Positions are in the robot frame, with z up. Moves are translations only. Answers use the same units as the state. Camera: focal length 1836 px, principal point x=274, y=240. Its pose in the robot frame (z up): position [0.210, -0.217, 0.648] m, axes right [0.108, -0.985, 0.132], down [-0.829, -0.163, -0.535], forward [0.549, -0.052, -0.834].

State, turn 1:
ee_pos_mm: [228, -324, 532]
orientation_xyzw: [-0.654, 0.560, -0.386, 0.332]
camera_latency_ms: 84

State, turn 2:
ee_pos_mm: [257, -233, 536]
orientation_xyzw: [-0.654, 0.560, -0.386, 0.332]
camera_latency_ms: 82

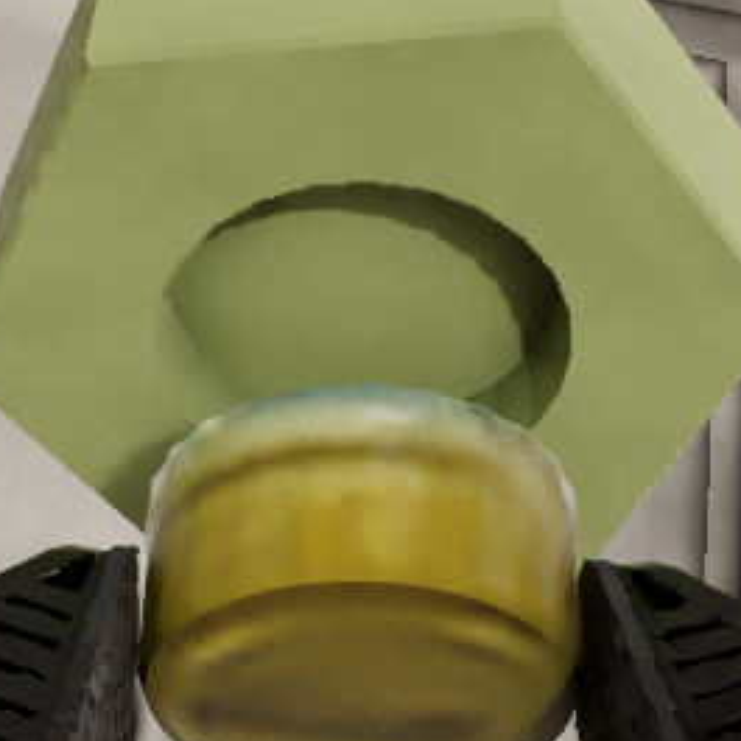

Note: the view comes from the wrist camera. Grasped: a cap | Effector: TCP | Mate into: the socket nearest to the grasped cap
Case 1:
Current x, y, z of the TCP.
[257, -233, 536]
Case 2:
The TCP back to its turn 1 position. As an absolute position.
[228, -324, 532]
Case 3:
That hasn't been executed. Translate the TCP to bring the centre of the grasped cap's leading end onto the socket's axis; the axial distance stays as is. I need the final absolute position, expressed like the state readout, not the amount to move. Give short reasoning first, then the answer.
Now at [257, -233, 536]
Move by [-1, -1, -4]
x: 257 - 1 = 256
y: -233 - 1 = -234
z: 536 - 4 = 532
Answer: [256, -234, 532]
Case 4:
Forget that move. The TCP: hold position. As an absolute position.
[257, -233, 536]
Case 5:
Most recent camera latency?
82 ms
